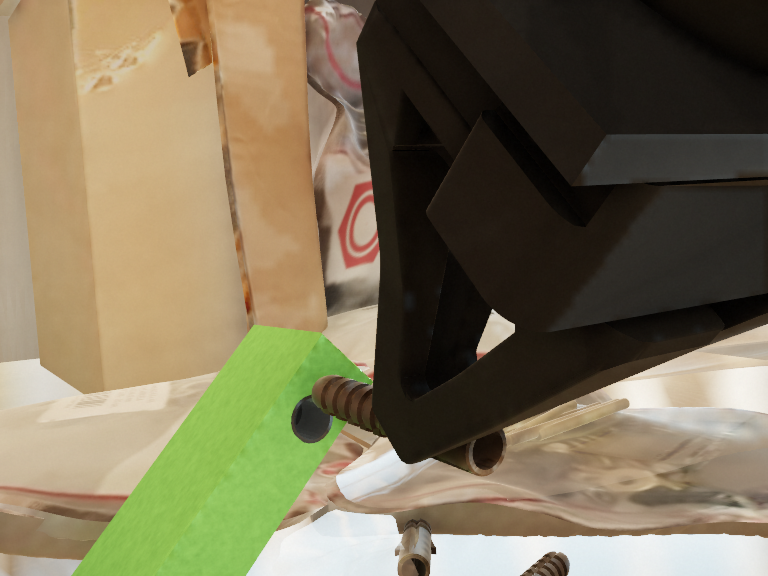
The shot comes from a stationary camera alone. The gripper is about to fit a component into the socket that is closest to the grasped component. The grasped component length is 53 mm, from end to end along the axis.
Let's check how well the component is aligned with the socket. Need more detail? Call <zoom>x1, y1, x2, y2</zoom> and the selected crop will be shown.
<zoom>220, 300, 420, 500</zoom>
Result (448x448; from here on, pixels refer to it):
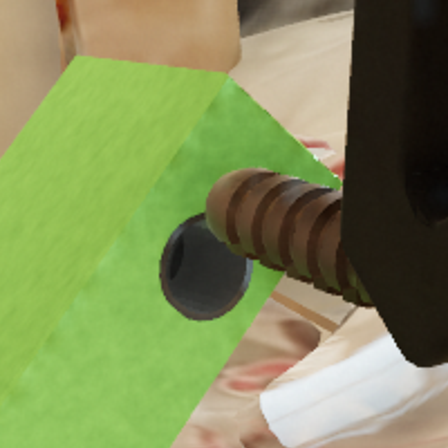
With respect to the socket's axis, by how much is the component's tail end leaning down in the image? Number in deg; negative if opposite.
4
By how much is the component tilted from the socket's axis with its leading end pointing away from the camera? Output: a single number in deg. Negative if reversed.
-3
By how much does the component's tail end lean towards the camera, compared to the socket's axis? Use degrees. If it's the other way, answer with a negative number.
-3
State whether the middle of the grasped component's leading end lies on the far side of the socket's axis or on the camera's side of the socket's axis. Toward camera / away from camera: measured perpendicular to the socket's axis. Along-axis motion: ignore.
Camera's side
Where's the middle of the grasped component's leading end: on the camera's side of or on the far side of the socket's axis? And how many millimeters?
7 mm to the camera's side
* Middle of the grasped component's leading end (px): (233, 205)
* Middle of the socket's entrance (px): (206, 266)
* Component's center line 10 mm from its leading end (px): (291, 226)
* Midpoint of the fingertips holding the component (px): (429, 278)
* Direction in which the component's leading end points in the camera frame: [-0.60, -0.11, 0.79]
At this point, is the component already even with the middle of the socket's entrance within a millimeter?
No
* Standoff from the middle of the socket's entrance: 14 mm
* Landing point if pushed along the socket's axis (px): (164, 190)
